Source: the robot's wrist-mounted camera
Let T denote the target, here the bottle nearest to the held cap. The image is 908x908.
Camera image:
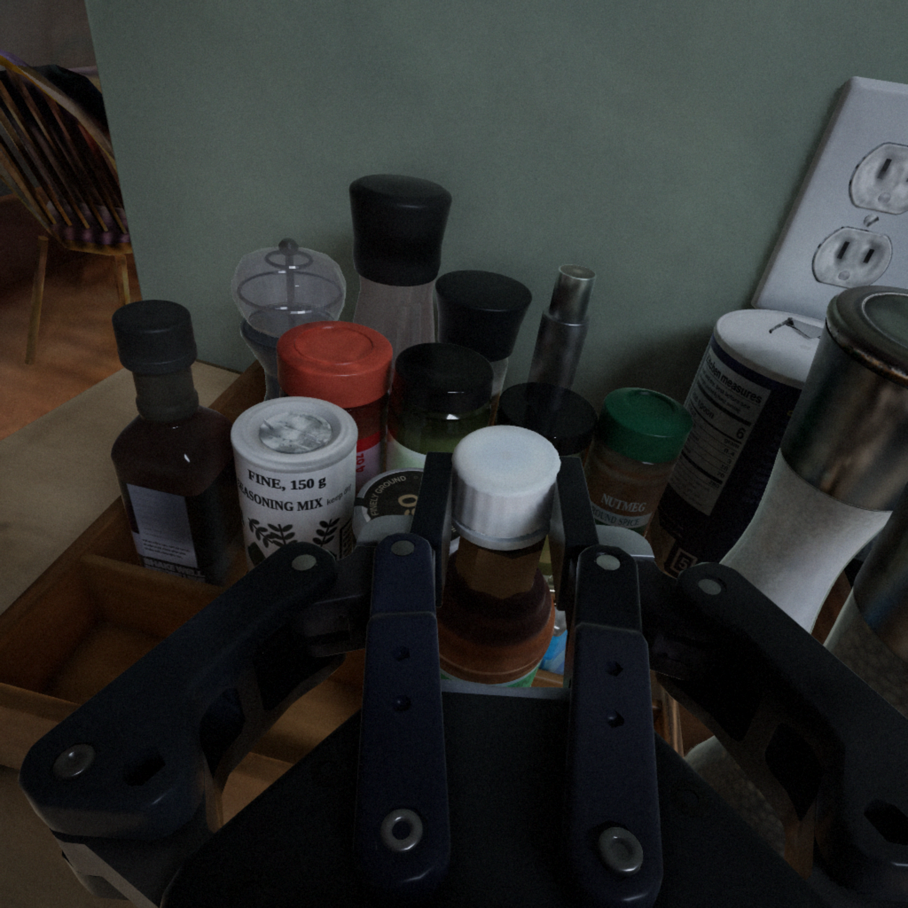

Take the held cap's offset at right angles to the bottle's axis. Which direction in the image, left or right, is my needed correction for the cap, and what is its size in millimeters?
Right, 2.2 mm

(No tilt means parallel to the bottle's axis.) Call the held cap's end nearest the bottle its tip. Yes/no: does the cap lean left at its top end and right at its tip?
yes

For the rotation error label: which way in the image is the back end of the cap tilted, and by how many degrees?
Left, 5°

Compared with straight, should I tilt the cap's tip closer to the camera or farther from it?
Closer to the camera.

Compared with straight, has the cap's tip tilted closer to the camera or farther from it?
Farther from the camera.
